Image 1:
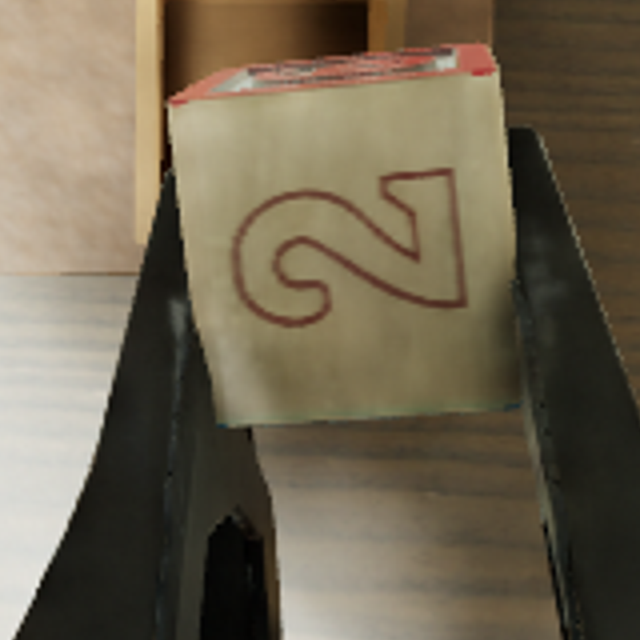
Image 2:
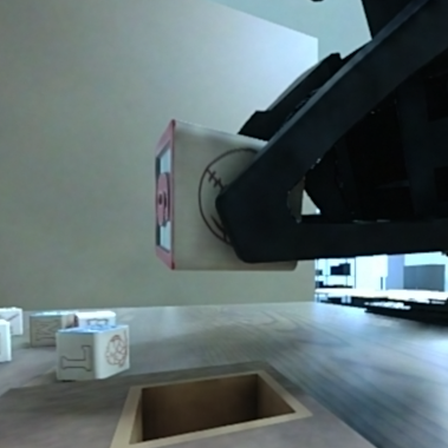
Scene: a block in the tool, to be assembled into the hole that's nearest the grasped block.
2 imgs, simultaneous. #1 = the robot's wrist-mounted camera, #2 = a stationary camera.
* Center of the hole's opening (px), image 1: (270, 111)
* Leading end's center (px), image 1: (365, 189)
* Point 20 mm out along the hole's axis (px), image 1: (277, 130)
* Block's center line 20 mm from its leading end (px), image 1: (353, 229)
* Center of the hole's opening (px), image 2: (210, 399)
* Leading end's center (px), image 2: (222, 264)
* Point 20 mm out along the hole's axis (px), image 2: (209, 316)
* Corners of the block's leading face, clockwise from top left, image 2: (155, 256), (253, 259), (297, 273), (171, 272)
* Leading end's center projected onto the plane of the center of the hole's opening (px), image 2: (224, 384)
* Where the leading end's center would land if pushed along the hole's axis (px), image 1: (335, 145)

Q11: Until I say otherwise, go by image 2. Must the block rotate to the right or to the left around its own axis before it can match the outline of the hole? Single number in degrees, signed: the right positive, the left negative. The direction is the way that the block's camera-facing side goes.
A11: -7.6

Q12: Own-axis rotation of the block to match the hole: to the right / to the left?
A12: Left

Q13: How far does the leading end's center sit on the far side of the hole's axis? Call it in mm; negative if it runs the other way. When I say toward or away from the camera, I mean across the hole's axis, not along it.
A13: 9.8

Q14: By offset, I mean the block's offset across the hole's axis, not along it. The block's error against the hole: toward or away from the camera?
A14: Away

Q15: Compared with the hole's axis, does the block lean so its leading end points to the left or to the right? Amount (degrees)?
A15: 2.5 degrees left

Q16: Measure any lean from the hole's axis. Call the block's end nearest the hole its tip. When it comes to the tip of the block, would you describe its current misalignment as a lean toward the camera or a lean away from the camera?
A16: Away

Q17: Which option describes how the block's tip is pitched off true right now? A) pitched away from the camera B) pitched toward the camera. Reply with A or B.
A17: A

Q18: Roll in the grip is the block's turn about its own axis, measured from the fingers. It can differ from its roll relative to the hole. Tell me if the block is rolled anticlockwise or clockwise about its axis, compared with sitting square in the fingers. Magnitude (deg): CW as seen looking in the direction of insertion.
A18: 1.6 degrees clockwise

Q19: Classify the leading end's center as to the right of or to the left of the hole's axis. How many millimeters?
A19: 3.3 mm right

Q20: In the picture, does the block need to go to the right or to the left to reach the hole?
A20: It needs to go to the left.

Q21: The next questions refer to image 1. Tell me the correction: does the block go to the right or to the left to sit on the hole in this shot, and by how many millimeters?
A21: To the left, 9.1 millimeters

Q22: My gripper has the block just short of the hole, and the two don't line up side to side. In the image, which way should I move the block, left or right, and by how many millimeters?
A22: Left, 9.1 mm
